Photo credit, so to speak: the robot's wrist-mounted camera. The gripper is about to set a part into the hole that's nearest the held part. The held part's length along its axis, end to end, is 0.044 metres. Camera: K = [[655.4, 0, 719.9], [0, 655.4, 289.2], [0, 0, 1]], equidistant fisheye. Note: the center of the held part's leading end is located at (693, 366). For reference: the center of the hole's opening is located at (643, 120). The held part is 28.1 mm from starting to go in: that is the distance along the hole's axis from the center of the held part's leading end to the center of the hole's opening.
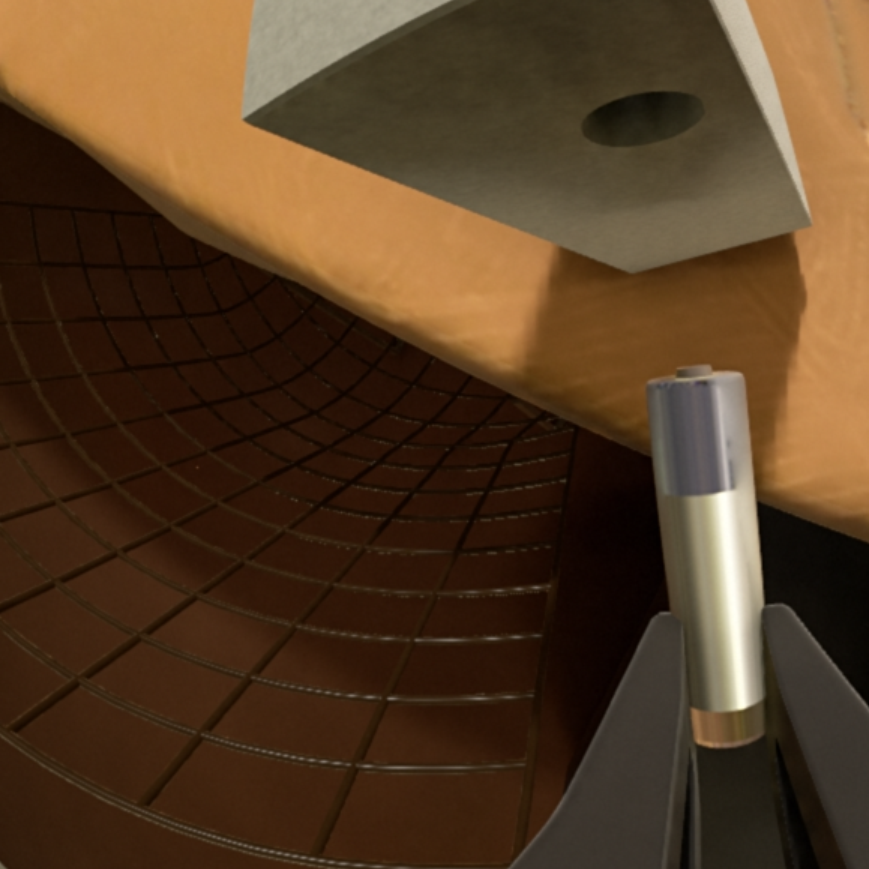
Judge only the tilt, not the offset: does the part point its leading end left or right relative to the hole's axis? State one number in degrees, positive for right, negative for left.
+7

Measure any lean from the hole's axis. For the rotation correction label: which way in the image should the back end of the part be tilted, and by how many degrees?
Right, 7°

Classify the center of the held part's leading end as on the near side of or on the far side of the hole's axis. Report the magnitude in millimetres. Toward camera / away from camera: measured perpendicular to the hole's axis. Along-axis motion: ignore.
far side, 0.4 mm

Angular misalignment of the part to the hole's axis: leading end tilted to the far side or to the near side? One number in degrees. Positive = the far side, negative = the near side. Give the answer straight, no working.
-6

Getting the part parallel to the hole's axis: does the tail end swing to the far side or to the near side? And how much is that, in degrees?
near side, 6°

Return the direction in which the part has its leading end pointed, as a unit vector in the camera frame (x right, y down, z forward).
[-0.09, -0.99, 0.06]

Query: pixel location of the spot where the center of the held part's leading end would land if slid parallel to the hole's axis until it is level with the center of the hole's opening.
(643, 121)

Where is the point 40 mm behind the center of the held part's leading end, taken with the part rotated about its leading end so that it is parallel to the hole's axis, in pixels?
(771, 713)
